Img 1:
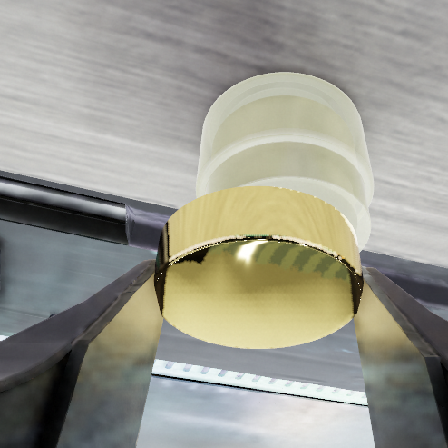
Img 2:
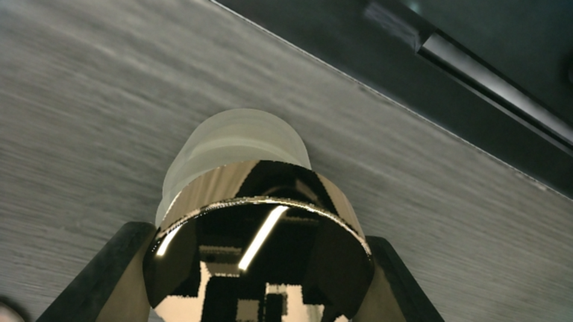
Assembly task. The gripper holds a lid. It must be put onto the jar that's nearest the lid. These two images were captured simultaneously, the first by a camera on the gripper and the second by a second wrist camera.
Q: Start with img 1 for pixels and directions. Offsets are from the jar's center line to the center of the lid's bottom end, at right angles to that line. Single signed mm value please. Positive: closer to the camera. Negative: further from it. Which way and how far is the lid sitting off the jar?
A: -2

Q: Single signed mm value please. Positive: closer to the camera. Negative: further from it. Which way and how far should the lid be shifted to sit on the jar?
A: 2
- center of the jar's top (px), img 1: (286, 234)
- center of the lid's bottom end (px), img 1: (258, 251)
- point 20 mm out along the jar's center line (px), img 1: (288, 297)
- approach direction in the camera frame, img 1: [0.00, -0.70, 0.71]
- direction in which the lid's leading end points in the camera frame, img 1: [0.00, -0.70, 0.71]
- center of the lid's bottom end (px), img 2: (262, 242)
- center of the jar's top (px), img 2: (237, 234)
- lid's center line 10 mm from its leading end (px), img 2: (261, 271)
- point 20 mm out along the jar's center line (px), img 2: (227, 295)
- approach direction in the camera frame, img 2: [-0.05, -0.49, 0.87]
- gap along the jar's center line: 4 mm
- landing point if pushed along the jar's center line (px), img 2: (263, 231)
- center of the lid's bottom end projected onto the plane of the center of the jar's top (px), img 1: (258, 238)
